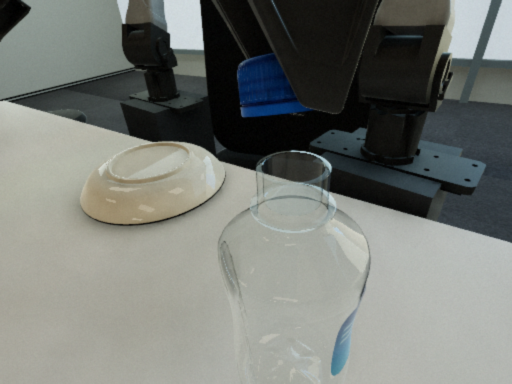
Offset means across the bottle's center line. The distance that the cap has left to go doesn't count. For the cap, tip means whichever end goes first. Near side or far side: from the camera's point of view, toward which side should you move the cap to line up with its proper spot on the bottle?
Near side
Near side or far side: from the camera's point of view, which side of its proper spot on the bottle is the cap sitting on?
Far side
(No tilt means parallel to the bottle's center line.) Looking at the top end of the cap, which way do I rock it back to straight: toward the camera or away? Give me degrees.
Toward the camera, 16°
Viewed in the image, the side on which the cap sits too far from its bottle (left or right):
Left
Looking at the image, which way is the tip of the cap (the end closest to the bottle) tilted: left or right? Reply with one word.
right
